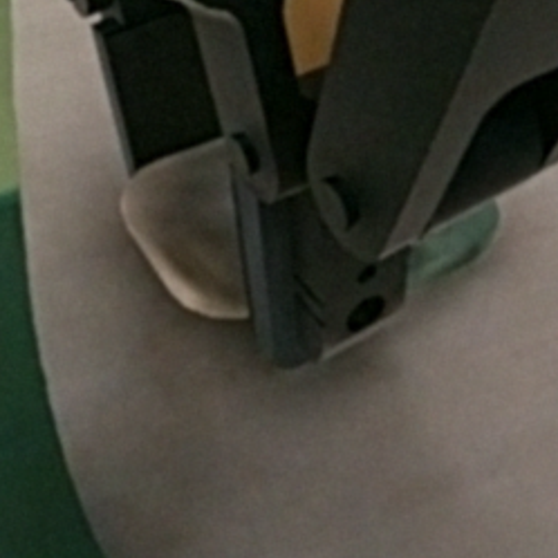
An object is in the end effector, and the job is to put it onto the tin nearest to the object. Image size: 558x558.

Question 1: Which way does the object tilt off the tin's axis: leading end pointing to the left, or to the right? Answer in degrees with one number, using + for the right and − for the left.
0

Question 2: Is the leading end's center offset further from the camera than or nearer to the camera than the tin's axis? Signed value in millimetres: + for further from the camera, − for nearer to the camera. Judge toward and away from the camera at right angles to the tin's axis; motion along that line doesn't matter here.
-7.0

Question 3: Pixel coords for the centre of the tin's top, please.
(348, 206)

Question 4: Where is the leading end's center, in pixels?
(287, 205)

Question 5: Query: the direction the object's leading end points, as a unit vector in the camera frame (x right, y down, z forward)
[0.04, 0.70, 0.71]

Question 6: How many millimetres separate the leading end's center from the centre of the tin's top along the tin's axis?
5.4 mm

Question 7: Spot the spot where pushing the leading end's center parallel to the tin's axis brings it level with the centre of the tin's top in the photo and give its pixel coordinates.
(287, 229)
